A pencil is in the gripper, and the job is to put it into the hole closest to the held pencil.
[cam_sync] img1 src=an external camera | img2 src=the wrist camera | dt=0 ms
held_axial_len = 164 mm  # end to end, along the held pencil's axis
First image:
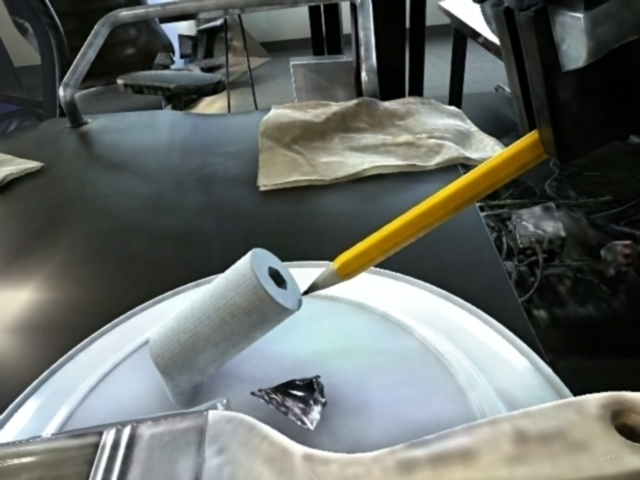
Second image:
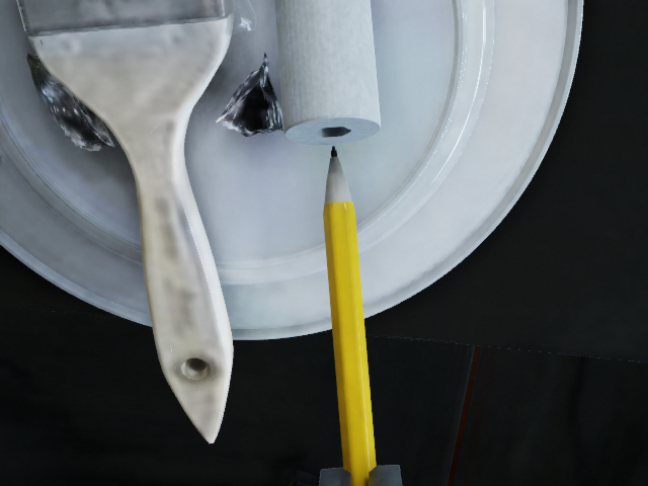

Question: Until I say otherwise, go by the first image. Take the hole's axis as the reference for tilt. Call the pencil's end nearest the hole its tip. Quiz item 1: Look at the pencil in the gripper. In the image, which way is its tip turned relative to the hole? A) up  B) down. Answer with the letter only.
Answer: A

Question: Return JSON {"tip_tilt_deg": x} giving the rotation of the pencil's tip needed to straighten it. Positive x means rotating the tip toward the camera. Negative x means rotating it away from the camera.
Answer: {"tip_tilt_deg": -3}

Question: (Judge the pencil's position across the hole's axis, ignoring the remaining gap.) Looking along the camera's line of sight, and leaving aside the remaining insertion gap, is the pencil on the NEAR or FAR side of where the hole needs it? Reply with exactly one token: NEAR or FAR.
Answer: FAR

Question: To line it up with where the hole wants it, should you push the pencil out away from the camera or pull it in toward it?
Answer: Pull in

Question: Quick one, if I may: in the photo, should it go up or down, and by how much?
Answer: Up, 8.1 mm
